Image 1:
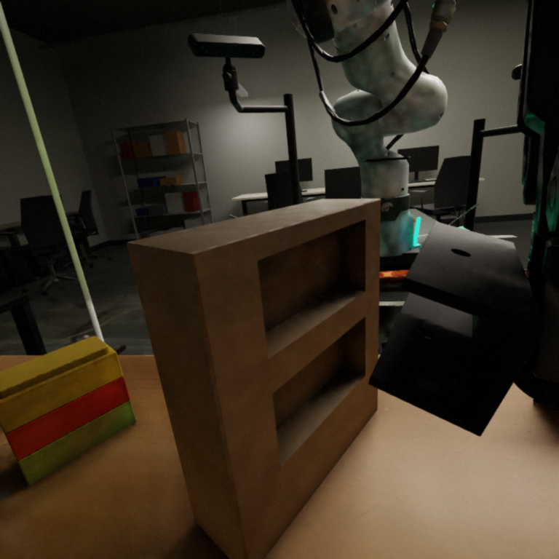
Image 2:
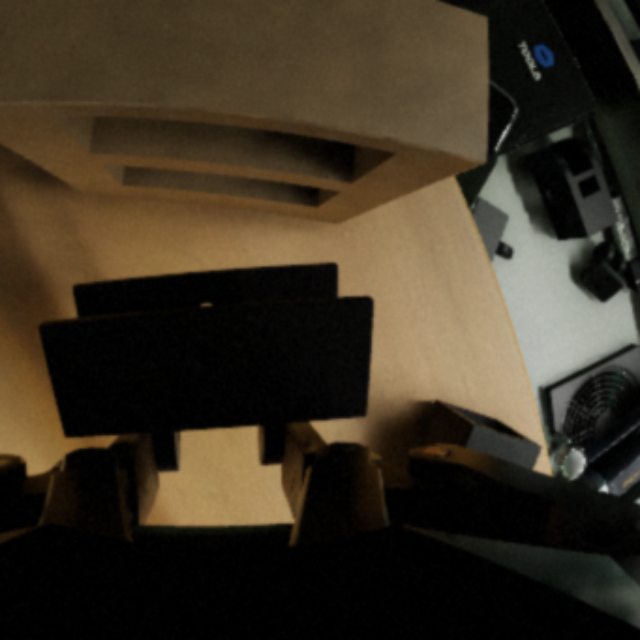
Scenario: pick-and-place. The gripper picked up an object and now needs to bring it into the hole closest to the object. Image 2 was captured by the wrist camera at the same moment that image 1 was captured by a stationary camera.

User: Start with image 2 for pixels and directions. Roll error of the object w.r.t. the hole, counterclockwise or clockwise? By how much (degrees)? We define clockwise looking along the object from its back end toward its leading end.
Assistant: Clockwise, 1 degree
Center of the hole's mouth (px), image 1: x=324, y=278
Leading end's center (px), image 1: x=407, y=287
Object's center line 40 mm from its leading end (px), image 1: x=534, y=328

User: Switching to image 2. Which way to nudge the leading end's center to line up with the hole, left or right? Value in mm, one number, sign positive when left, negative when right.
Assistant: 0
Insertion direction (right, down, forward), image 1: [-0.75, -0.15, 0.64]
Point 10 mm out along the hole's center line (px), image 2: x=216, y=183

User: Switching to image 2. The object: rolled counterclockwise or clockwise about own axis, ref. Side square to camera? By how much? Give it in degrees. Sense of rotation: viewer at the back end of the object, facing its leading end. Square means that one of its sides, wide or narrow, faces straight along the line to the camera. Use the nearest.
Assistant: Counterclockwise, 2 degrees
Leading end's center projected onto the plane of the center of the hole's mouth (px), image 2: x=220, y=143
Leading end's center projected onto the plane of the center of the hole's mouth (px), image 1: x=323, y=273
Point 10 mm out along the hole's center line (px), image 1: x=343, y=282

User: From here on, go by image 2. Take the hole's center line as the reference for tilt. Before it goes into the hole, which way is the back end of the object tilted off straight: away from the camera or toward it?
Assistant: The back end is tilted 15° away from the camera.
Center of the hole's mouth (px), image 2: x=221, y=146
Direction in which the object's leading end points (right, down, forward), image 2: [-0.08, -0.89, -0.44]
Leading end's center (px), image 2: x=203, y=288
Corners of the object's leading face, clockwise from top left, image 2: x=74, y=284, x=336, y=262, x=374, y=299, x=35, y=327

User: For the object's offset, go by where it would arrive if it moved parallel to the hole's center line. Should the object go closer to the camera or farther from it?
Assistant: Farther

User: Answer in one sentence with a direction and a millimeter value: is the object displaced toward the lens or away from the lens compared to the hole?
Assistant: It is displaced 3 mm toward the lens.

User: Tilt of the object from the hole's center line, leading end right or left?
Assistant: Left

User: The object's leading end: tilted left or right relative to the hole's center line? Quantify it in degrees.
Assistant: Left, 11 degrees
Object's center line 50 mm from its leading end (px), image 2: x=219, y=455
